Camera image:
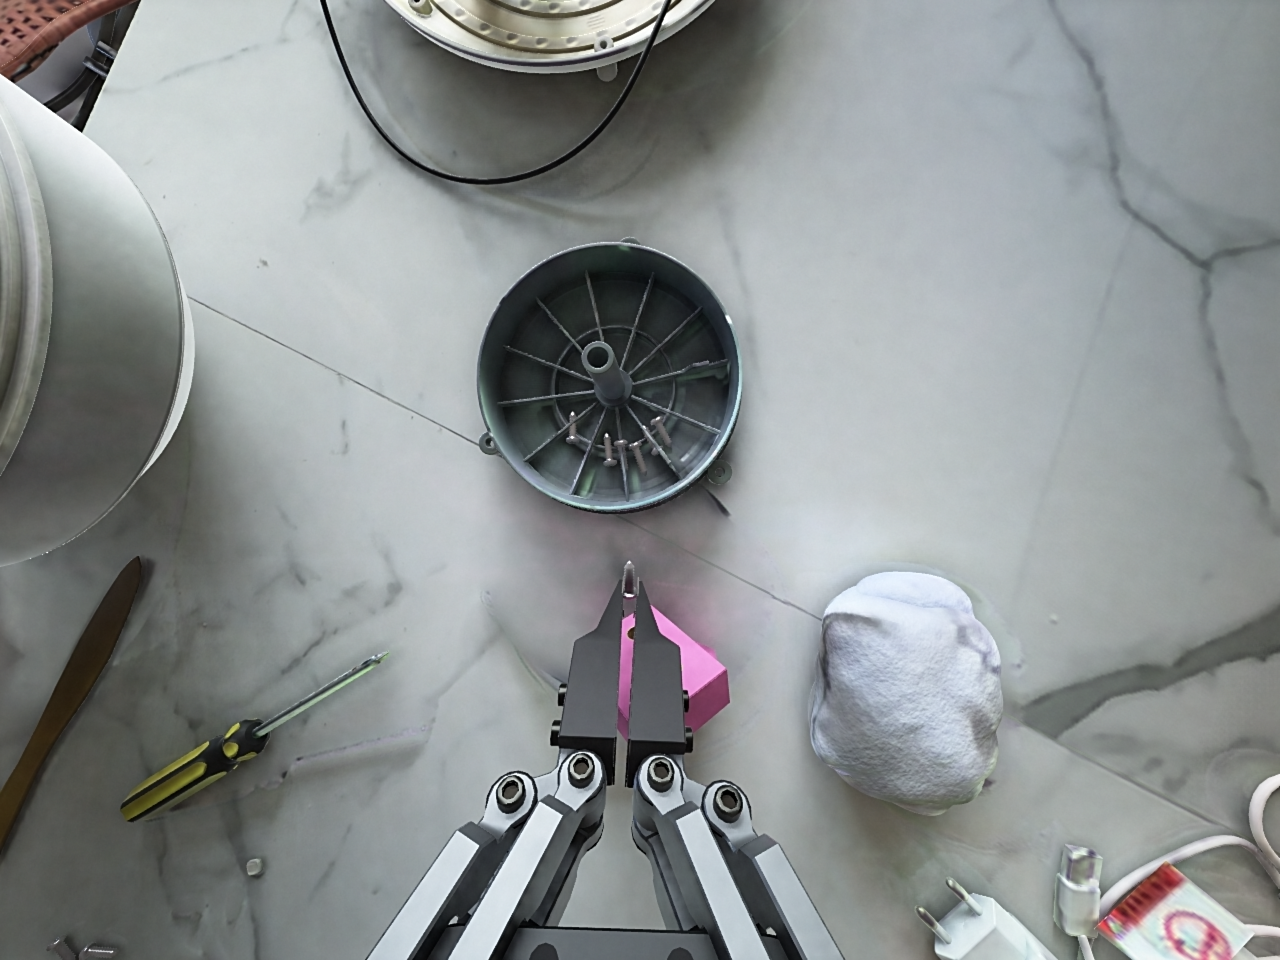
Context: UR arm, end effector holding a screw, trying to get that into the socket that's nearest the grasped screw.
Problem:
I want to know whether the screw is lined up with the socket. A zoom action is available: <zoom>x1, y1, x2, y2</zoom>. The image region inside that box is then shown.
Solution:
<zoom>560, 550, 700, 690</zoom>
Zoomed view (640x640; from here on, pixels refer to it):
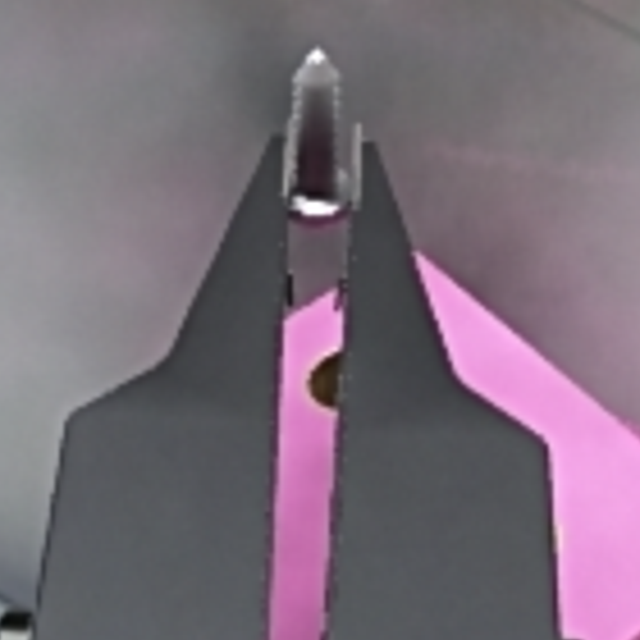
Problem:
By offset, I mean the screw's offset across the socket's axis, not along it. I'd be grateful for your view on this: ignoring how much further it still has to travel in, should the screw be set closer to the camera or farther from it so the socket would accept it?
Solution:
farther
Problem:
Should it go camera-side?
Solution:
No.
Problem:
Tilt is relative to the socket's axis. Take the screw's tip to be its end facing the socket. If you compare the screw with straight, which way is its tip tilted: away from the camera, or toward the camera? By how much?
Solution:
Away from the camera, 3.0 degrees
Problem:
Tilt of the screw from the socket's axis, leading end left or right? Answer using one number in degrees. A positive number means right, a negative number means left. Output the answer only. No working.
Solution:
-8.8
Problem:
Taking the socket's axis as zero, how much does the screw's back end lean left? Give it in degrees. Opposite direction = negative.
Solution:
-8.8
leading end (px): (317, 211)
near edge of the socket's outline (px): (353, 409)
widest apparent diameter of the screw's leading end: 77 px
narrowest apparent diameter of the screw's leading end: 52 px
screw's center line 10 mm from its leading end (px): (317, 108)
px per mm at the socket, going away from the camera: 8.7
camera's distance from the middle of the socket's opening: 17.2 cm
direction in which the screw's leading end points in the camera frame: [-0.01, 0.90, 0.44]
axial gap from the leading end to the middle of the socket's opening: 20.8 mm
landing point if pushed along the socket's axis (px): (356, 408)
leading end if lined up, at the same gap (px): (308, 183)
